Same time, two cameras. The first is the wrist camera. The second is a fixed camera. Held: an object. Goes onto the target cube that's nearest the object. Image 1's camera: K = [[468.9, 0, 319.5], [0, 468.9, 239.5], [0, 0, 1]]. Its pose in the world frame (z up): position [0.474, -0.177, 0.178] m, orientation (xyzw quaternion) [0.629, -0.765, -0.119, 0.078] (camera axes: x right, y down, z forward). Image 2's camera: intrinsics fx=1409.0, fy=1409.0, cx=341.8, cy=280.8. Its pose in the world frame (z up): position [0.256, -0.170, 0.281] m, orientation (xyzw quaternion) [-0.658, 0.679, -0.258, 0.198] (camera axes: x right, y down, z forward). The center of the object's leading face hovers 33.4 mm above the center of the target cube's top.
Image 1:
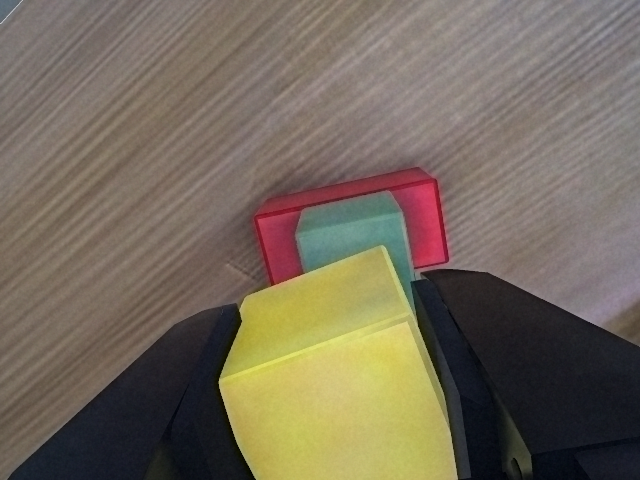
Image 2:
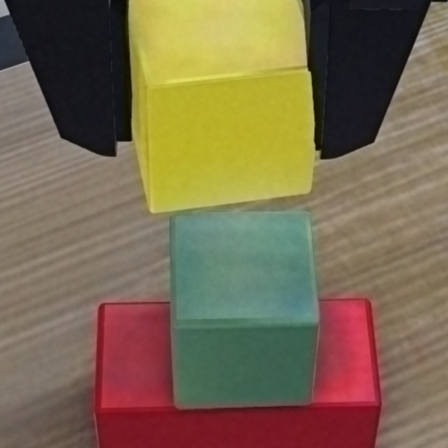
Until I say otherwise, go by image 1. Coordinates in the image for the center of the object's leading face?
[340, 333]
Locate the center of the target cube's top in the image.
[359, 273]
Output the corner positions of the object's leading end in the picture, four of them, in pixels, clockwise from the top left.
[243, 295], [383, 242], [432, 369], [301, 414]
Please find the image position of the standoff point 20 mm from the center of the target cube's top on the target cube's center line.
[363, 305]
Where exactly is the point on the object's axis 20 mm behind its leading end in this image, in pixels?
[343, 393]
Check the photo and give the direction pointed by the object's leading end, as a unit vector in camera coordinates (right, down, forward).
[0.01, -0.28, 0.96]
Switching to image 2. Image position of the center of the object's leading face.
[216, 145]
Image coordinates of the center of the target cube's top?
[243, 264]
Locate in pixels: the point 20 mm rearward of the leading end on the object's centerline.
[218, 63]
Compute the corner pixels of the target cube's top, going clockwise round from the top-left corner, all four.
[169, 209], [311, 207], [321, 322], [170, 326]
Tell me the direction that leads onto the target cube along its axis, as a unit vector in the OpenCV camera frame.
[-0.07, 0.61, 0.79]
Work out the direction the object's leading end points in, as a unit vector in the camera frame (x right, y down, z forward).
[-0.09, 0.61, 0.79]
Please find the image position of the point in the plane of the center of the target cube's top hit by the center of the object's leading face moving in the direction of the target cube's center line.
[216, 261]
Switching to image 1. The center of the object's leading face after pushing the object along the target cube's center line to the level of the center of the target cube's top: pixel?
[338, 274]
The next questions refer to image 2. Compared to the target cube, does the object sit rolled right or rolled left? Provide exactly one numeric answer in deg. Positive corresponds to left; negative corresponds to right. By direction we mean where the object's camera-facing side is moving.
-9
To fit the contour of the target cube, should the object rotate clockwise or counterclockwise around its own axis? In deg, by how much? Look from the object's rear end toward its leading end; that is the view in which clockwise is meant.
9 deg clockwise
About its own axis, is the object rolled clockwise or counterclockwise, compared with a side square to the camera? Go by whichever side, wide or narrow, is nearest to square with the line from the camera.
Counterclockwise
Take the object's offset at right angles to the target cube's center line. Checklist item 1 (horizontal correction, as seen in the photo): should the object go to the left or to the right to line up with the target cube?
Right
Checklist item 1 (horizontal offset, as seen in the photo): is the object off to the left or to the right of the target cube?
Left
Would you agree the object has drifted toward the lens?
No
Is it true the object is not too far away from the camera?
No
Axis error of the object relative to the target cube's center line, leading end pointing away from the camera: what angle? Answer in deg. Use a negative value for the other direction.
0
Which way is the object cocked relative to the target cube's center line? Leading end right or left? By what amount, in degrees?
1 deg left
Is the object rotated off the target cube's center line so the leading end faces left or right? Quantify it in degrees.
1 deg left
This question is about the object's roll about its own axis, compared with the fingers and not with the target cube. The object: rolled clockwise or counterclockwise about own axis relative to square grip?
Counterclockwise
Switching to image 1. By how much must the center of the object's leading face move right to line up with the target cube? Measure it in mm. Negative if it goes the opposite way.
5.4
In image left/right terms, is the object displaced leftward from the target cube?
Yes
